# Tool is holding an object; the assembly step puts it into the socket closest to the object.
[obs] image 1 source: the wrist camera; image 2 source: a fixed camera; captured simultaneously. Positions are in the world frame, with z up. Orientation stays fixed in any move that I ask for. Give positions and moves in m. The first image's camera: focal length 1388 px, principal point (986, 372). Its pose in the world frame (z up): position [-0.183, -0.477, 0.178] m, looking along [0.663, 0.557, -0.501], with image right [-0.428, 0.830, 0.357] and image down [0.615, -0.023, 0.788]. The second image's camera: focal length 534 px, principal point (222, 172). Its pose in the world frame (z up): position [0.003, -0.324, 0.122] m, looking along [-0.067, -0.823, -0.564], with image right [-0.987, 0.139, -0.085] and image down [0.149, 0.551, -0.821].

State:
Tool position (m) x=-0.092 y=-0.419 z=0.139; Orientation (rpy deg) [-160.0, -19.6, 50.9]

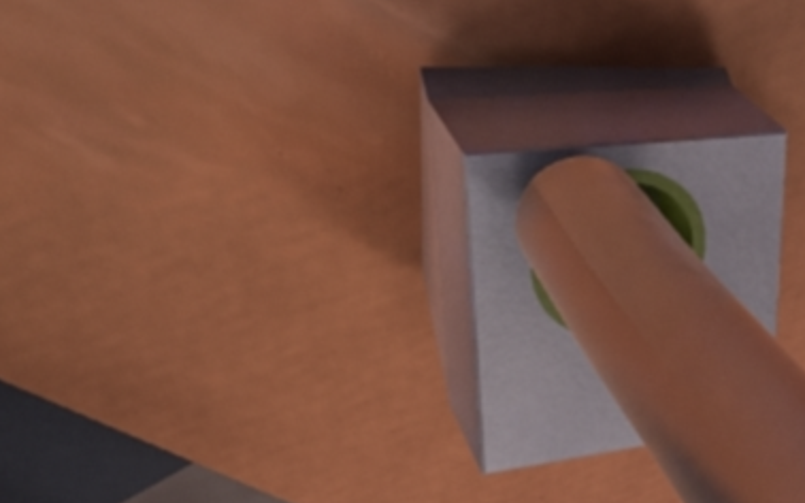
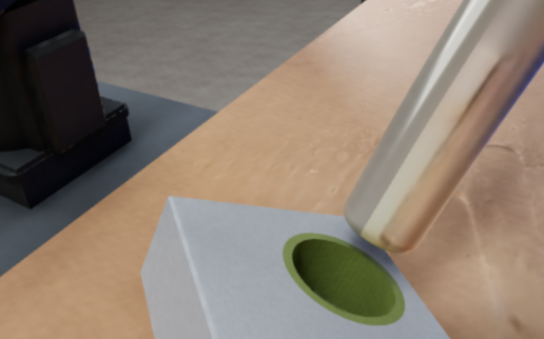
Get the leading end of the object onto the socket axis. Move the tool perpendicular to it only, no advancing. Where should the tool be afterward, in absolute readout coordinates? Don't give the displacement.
x=-0.084 y=-0.409 z=0.143
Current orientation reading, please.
[-160.0, -19.6, 50.9]
